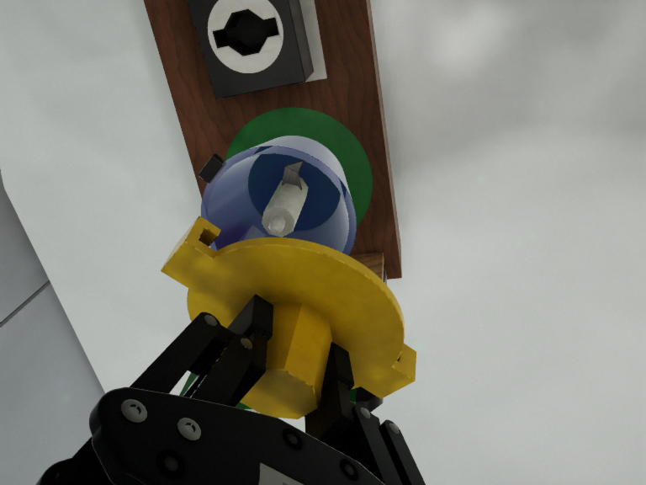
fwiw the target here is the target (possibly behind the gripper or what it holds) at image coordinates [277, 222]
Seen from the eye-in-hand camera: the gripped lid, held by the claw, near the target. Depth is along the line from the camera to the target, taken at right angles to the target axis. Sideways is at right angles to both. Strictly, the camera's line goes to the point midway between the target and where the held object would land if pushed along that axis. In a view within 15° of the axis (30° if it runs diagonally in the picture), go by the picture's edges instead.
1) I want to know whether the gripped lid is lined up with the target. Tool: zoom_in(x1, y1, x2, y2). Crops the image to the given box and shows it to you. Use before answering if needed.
zoom_in(150, 50, 550, 450)
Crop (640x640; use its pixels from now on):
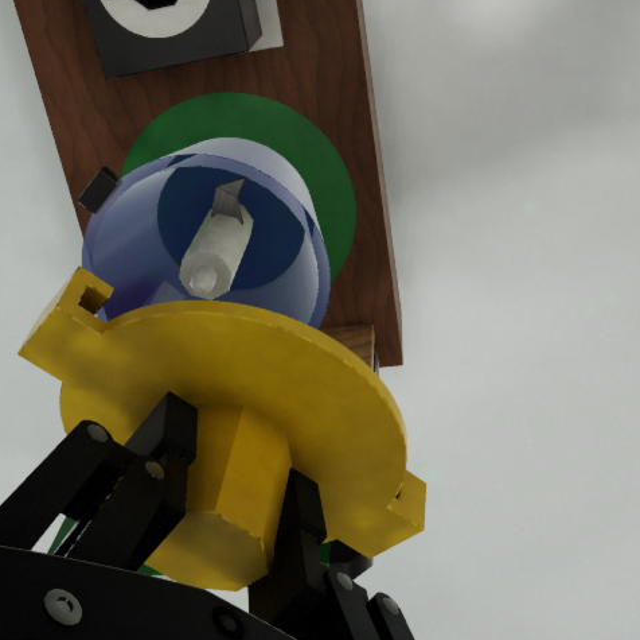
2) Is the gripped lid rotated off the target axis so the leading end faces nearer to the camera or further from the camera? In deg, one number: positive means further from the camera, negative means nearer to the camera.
-15
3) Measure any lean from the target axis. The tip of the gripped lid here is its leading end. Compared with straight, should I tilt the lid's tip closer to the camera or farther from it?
Farther from the camera.
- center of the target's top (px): x=204, y=277
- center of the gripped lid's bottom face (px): x=241, y=401
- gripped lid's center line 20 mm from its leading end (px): x=220, y=478
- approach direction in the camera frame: [0.12, -0.44, 0.89]
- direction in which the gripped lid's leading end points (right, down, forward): [0.17, -0.65, 0.74]
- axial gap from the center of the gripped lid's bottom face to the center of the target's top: 55.9 mm
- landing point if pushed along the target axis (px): x=274, y=286
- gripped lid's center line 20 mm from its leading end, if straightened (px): x=224, y=459
